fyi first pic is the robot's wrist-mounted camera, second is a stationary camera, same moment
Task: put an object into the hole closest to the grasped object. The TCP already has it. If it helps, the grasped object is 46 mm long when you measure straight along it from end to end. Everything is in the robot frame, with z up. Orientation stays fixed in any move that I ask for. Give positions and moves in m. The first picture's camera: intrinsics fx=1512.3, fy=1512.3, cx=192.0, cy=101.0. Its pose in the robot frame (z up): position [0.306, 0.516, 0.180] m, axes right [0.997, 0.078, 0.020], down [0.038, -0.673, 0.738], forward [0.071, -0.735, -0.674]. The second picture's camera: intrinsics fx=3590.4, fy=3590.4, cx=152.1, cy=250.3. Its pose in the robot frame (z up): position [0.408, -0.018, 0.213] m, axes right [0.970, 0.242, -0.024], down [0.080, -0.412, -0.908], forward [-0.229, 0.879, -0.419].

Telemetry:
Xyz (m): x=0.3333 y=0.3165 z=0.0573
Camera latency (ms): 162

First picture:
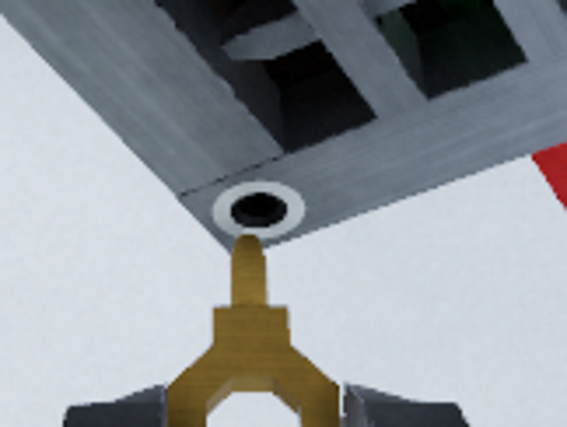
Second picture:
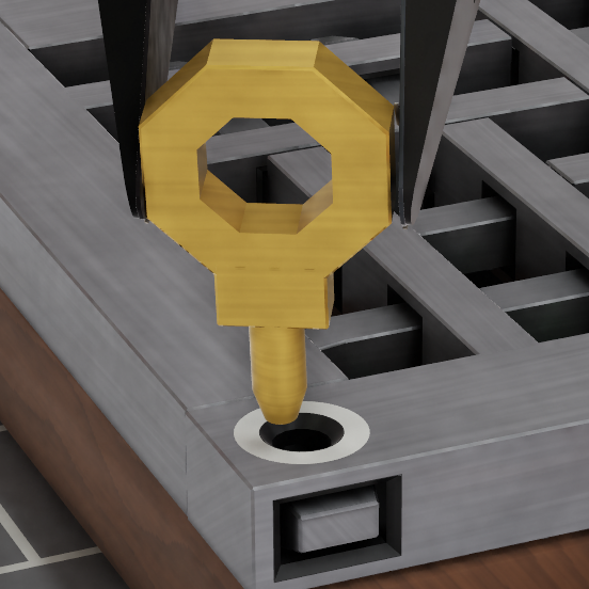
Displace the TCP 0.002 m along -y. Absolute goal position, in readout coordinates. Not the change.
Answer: x=0.3333 y=0.3145 z=0.0573
